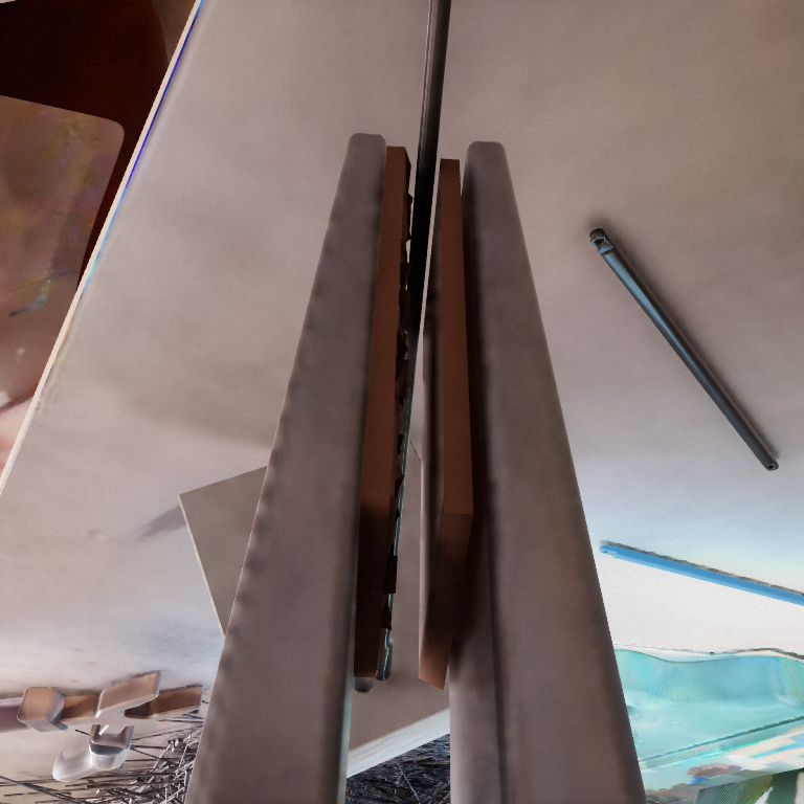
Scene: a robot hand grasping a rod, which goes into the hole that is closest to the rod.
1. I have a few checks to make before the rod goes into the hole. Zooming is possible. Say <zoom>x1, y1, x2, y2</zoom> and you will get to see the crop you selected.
<zoom>320, 620, 430, 730</zoom>
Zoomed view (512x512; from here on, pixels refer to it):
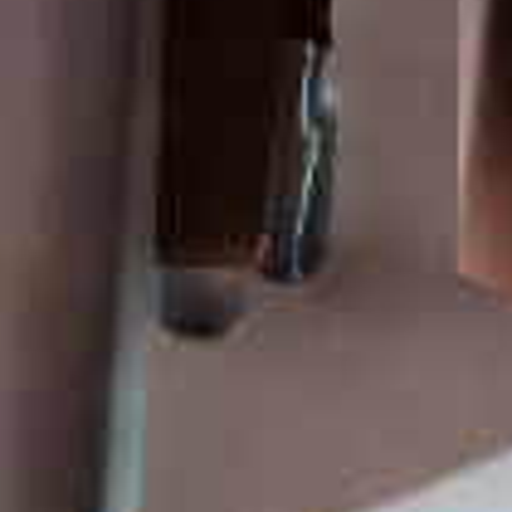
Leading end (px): x=282, y=256
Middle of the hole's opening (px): x=197, y=284
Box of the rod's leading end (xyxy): [239, 216, 325, 296]
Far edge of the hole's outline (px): x=204, y=229
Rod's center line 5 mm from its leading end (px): x=287, y=201
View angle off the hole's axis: 17°
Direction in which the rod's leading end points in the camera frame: [-0.06, 0.69, 0.72]
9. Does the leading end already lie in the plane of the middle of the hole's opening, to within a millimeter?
Yes
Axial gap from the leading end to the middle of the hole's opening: 0.0 mm
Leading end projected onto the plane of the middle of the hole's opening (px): x=282, y=256
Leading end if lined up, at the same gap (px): x=197, y=284
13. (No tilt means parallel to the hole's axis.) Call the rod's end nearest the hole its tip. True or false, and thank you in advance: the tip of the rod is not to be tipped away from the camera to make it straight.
False
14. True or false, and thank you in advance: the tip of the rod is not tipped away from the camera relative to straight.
True
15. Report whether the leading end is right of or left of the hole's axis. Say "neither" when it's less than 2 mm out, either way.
Right
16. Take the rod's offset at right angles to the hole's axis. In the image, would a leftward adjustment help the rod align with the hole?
Yes
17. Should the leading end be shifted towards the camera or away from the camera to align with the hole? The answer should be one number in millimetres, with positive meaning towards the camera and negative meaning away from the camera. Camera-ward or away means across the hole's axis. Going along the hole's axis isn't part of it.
1.6
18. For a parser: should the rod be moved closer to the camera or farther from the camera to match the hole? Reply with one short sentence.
It should be moved closer to the camera.
